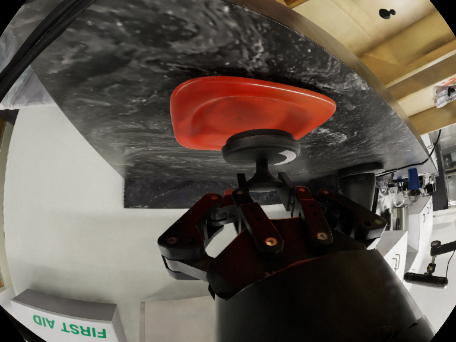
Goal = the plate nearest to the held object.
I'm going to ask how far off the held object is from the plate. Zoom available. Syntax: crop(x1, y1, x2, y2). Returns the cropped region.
crop(110, 30, 350, 270)
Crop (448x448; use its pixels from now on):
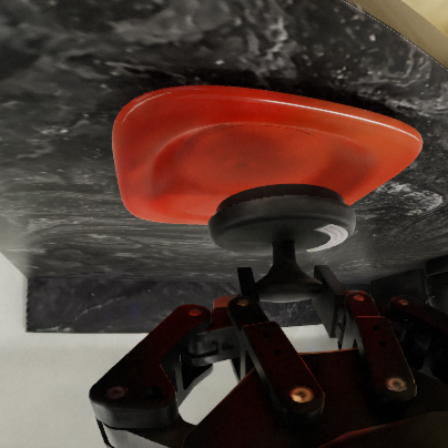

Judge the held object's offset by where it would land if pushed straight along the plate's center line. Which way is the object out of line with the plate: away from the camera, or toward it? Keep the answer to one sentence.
It is out of line toward the camera.
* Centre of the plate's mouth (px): [256, 187]
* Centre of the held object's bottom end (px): [280, 210]
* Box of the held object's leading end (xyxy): [216, 183, 344, 229]
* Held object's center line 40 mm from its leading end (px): [286, 287]
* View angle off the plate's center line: 67°
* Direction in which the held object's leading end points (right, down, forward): [-0.03, -0.98, 0.20]
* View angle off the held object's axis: 70°
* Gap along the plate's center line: 17.0 mm
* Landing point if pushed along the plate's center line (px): [277, 180]
